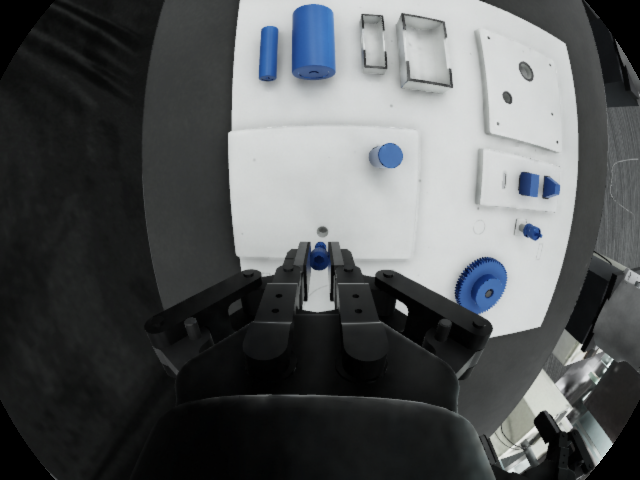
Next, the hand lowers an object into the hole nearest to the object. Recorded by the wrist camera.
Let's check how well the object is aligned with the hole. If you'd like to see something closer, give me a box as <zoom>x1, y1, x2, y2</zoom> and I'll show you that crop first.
<zoom>270, 190, 370, 290</zoom>
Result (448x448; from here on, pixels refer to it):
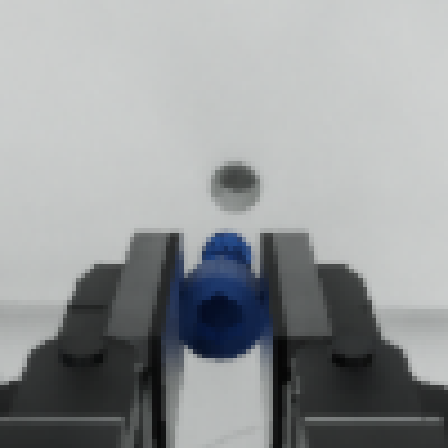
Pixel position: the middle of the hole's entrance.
(234, 188)
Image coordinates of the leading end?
(227, 255)
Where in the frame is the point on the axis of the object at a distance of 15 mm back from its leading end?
(223, 287)
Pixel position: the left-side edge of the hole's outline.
(209, 184)
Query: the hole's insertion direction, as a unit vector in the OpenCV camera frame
[0.05, -0.29, 0.95]
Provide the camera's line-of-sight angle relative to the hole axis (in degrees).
15
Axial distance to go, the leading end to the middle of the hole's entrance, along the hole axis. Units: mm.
Hard to tell from this far: roughly 7 to 27 mm. A closer look would help.
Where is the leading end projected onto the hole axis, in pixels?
(229, 221)
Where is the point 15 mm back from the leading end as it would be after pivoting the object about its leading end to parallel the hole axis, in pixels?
(222, 288)
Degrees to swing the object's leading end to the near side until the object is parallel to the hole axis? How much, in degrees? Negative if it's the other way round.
1
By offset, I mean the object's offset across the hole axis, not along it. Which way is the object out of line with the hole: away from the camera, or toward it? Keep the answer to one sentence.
It is out of line away from the camera.
